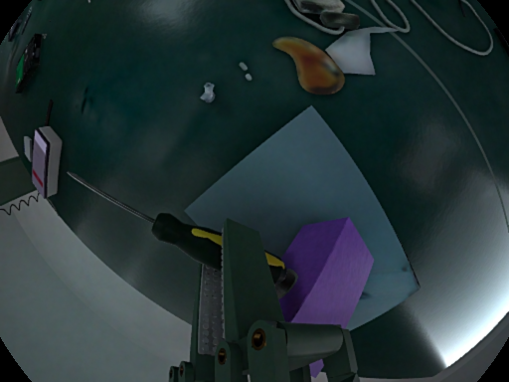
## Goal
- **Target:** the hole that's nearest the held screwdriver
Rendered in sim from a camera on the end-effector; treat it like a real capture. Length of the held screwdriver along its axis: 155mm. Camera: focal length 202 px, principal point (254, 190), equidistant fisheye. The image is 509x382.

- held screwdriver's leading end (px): (282, 274)
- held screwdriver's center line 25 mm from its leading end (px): (253, 264)
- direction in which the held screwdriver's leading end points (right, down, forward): [0.81, 0.46, 0.36]
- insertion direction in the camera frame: [0.63, 0.76, 0.16]
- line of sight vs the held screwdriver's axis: 52 degrees
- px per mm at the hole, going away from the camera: 0.7
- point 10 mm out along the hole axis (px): (271, 276)
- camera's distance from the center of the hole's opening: 15.7 cm
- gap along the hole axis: 0.0076 m
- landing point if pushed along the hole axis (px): (287, 280)

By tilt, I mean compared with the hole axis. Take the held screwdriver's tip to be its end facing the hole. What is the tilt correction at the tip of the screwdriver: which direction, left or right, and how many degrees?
Left, 22°

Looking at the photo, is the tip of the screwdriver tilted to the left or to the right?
To the right.

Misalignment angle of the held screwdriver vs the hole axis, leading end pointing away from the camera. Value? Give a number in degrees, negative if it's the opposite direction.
+9

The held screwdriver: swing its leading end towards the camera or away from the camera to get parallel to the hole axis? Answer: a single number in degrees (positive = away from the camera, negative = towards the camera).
-9

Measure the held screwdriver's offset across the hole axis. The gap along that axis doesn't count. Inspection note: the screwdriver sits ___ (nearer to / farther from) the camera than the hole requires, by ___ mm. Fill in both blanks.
Nearer to, 3.8 mm

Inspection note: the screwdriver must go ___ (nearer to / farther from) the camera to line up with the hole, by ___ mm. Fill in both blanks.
Farther from, 3.8 mm

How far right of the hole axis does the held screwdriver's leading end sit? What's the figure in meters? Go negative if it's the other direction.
+0.0069

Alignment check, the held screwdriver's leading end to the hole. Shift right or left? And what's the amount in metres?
0.0069 m left
